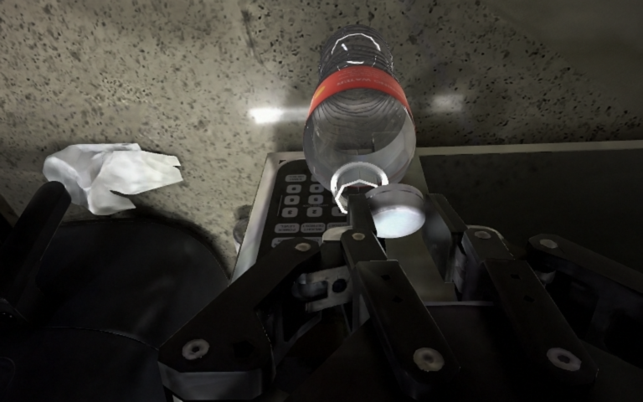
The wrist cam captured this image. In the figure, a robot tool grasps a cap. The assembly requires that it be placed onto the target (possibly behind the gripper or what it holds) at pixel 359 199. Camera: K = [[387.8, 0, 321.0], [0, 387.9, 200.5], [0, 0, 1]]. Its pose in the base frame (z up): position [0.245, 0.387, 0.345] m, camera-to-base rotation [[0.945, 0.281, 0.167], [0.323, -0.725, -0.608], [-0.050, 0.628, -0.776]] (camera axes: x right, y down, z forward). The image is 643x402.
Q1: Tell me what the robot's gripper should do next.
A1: Tilt the cap's rear end 17° to the near side, pivoting on its leading end. Shift the cap 14.4 mm left and 5.0 mm to the far side. Then slide it straight on.
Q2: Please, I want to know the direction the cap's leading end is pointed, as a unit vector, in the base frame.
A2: [-0.16, 0.25, -0.95]
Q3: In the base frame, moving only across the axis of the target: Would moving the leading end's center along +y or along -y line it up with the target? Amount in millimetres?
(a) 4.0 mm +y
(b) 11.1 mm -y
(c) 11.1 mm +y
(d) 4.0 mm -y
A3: b
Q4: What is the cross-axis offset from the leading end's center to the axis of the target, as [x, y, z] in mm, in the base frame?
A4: [-10.4, -11.1, 0.0]
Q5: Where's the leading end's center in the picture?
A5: (391, 201)
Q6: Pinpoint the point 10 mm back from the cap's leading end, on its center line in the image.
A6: (393, 220)
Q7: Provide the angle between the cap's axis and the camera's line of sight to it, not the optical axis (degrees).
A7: 57
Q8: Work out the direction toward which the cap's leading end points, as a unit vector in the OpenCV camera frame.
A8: [-0.02, -0.83, 0.56]
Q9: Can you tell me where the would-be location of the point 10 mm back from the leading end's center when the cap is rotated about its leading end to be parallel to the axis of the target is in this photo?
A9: (393, 216)
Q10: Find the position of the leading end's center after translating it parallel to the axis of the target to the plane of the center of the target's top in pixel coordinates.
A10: (389, 188)
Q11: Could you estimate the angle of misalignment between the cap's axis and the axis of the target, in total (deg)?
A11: 18
